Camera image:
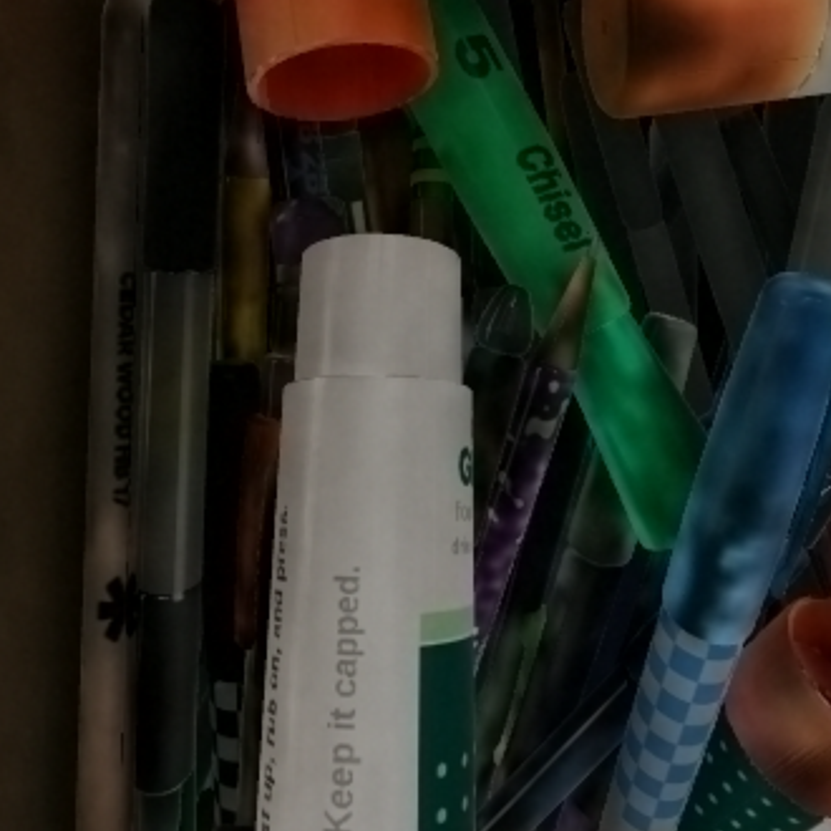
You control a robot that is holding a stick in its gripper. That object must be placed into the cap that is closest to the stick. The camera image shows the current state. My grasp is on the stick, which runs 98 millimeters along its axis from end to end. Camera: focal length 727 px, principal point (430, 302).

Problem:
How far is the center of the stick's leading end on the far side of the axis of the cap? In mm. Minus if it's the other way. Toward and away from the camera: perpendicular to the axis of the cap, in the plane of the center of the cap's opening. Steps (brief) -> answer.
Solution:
Leading end at (381, 262), cap at (344, 85)
Gap along the axis ≈ 23.5 mm
Pushed straight in, it lands at (358, 111)
Its miss has a component of 27.6 px further from the camera
Scale that way ≈ 2.73 px/mm
Offset = 27.6 / 2.73 = 10.1 mm
So: +10.1
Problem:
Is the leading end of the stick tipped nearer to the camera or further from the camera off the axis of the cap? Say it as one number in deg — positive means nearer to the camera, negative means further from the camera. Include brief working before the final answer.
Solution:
If it were straight, the stick would be seen about 80° from end-on
It's seen about 71° from end-on
Its rear end leans 80 - 71 = 9° nearer to the camera, so its leading end points further from the camera
So: -9
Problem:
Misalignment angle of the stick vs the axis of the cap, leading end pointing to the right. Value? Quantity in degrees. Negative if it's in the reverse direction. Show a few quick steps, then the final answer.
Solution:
Leading end at (381, 262)
50 mm back along its center line: (372, 627)
If it were straight, that would be at (435, 607)
The difference has a component of 62.8 px to the left
At about 7.41 px/mm, that's 62.8 / 7.41 = 8.5 mm
Its rear end leans asin(8.5 / 50) = 10° that way, so its leading end points to the right
So: +10
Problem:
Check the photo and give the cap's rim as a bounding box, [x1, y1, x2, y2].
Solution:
[256, 42, 429, 118]
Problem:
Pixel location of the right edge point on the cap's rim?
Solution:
(431, 73)
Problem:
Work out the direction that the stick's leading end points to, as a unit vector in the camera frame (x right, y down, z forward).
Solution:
[0.01, -0.96, 0.27]
